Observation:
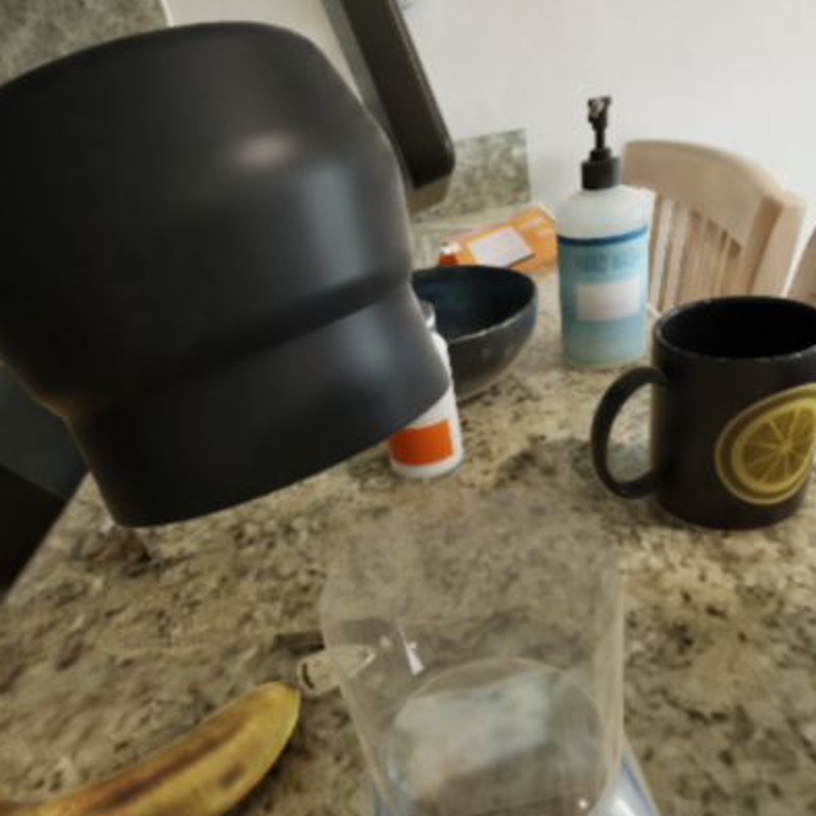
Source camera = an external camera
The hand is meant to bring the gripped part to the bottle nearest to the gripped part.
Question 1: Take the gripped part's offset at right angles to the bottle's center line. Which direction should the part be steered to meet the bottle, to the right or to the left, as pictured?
It should be steered to the right.
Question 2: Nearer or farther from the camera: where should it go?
nearer
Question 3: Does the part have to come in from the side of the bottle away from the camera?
Yes
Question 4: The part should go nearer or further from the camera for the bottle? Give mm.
Nearer, 10.5 mm.
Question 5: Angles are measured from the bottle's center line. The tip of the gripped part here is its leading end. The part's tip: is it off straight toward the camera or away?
Toward, by 15.2°.
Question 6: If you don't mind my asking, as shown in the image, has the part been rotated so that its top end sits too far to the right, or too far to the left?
Its top end sits 7.8° too far to the left.
